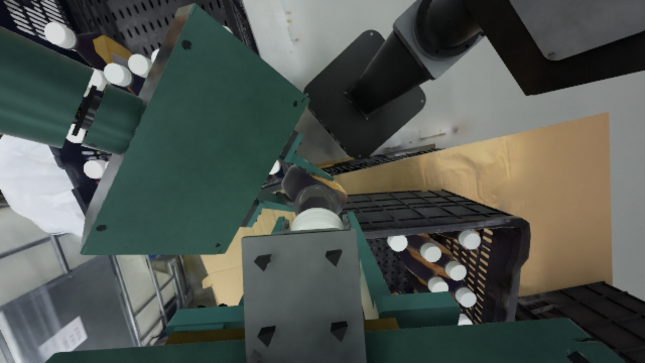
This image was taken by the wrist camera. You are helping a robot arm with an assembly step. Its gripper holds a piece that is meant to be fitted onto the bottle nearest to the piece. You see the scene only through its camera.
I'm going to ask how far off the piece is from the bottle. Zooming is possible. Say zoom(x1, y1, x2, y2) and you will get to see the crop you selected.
zoom(260, 160, 370, 270)
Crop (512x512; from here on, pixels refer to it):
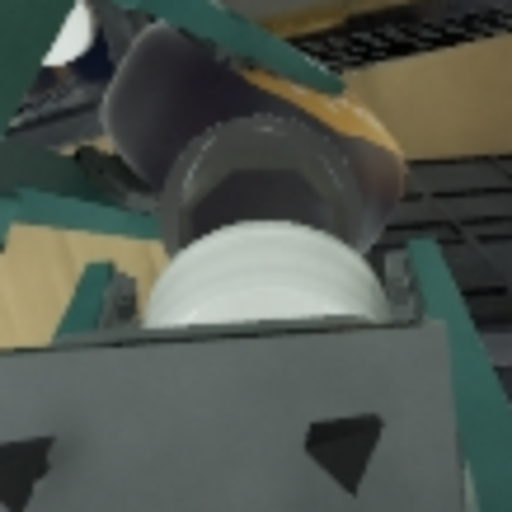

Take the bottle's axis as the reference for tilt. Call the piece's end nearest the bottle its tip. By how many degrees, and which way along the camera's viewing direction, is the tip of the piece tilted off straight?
12° toward the camera

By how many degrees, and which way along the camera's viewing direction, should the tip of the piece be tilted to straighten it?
12° away from the camera

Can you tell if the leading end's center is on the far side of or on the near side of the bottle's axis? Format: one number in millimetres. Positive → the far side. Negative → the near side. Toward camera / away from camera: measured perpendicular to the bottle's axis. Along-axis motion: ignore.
5
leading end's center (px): [267, 328]
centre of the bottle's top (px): [264, 245]
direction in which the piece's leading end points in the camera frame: [-0.03, -0.36, 0.93]
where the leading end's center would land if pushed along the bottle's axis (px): [265, 275]
